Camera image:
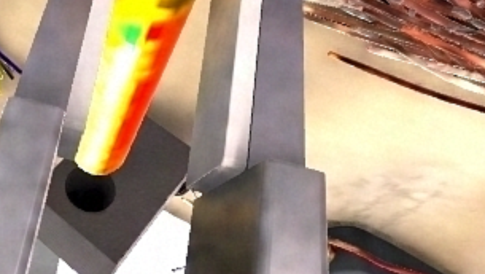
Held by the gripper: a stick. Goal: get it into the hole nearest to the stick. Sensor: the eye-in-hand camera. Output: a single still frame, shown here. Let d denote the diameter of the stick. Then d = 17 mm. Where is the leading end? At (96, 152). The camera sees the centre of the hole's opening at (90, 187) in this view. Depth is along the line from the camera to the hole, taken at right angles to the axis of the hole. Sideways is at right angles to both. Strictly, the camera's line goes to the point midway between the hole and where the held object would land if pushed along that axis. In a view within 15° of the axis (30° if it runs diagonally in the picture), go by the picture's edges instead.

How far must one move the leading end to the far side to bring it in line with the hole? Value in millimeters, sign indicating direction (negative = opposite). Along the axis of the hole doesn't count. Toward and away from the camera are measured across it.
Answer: 5.7
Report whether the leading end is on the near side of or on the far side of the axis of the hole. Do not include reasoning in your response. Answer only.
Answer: near side
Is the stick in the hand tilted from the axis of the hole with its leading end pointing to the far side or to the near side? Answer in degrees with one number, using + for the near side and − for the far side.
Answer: -1.0
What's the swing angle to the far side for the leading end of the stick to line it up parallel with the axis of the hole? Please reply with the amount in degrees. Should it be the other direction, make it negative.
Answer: -1.0
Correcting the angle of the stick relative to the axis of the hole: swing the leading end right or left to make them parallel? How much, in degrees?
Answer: 0.0 deg
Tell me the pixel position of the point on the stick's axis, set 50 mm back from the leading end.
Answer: (133, 45)
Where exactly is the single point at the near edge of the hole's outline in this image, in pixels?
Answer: (82, 210)
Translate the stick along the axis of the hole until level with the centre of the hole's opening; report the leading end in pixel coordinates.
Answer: (80, 199)
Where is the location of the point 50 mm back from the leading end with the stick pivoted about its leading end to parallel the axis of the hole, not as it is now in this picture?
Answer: (134, 43)
